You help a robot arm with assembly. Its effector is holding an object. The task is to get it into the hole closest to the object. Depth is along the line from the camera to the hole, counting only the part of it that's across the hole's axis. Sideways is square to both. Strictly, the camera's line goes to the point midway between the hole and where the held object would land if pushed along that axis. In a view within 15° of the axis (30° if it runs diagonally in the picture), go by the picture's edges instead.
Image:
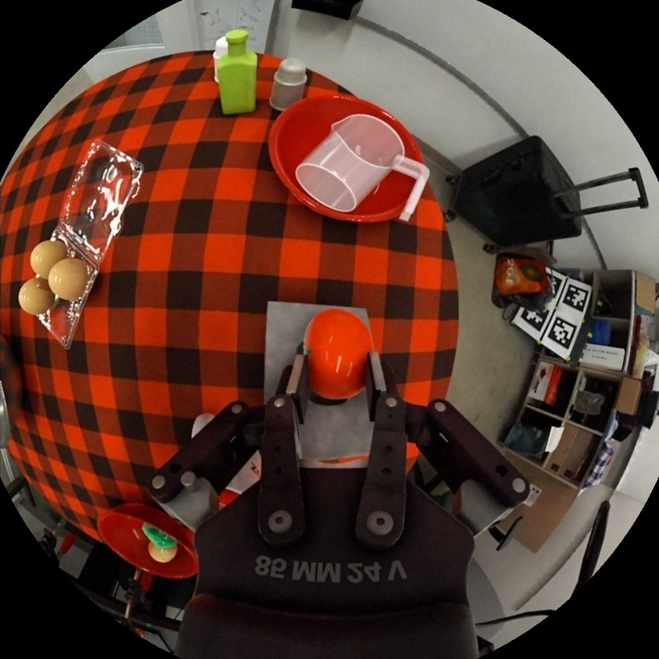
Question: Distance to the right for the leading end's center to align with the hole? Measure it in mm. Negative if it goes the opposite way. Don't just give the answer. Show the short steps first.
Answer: Leading end at [337, 354], hole at [328, 362]
Gap along the axis ≈ 15.6 mm
Pushed straight in, it lands at [331, 364]
Its miss has a component of 3.3 px to the right
Scale that way ≈ 1.43 px/mm
Offset = 3.3 / 1.43 = 2.3 mm
Final answer: -2.3

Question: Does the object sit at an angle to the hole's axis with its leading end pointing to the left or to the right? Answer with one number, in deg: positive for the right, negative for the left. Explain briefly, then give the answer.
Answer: Leading end at [337, 354]
20 mm back along its center line: [342, 338]
If it were straight, that would be at [347, 339]
The difference has a component of 4.4 px to the left
At about 1.73 px/mm, that's 4.4 / 1.73 = 2.5 mm
Its rear end leans asin(2.5 / 20) = 7° that way, so its leading end points to the right
Final answer: 7
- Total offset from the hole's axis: 2.3 mm
